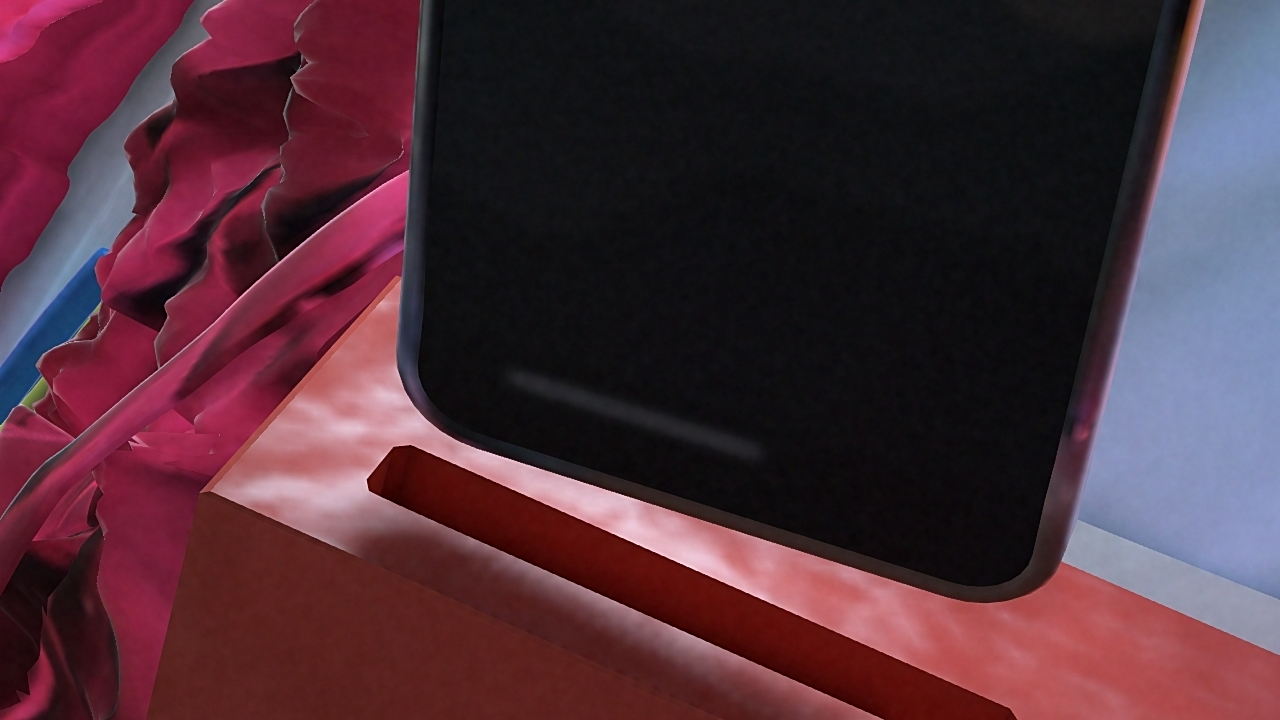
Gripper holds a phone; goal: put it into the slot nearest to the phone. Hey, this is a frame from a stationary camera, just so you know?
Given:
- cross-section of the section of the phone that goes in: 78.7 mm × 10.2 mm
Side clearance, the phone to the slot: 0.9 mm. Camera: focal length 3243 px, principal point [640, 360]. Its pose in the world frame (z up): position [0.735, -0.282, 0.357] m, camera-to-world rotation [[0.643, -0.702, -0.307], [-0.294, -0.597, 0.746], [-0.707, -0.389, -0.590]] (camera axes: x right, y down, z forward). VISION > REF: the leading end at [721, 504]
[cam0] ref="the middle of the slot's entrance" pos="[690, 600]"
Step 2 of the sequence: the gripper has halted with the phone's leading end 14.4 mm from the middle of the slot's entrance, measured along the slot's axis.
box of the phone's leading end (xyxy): [431, 394, 1017, 619]
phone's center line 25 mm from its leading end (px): [750, 329]
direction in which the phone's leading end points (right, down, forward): [-0.11, 0.79, 0.61]
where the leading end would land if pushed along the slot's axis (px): [688, 600]
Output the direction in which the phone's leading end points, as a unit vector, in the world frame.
[-0.81, 0.02, -0.59]
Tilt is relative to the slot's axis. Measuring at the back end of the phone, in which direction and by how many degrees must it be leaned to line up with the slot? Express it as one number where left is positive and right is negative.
-8°
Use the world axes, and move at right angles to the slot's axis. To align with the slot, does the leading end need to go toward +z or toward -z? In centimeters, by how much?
0.02 cm -z
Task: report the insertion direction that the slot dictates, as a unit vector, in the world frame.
[-0.89, 0.00, -0.45]
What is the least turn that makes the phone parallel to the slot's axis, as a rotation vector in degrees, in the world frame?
[0, 9, 1]
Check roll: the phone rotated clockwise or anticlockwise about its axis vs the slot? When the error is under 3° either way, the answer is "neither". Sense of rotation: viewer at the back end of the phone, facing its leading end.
neither
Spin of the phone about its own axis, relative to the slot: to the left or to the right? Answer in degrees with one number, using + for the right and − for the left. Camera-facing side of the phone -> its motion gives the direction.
+1
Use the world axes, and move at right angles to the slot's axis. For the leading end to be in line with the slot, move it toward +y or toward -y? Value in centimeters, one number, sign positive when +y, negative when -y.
-0.01
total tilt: 9°
